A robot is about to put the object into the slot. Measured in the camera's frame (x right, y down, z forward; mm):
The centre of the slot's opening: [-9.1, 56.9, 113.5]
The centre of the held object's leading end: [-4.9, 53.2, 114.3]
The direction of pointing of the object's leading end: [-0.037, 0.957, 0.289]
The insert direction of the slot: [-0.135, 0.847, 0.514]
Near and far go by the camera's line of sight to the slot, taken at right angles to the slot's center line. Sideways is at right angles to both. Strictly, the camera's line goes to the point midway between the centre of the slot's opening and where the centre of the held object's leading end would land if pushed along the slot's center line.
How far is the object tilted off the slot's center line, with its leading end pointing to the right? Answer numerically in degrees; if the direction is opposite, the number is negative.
+6.9

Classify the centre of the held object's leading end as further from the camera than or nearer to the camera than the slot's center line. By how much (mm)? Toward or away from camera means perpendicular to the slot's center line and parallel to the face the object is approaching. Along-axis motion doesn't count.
further, 3.0 mm

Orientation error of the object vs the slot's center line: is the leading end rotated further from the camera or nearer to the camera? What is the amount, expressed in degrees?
nearer, 13.9°

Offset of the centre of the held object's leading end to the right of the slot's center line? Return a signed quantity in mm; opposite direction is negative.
+3.5
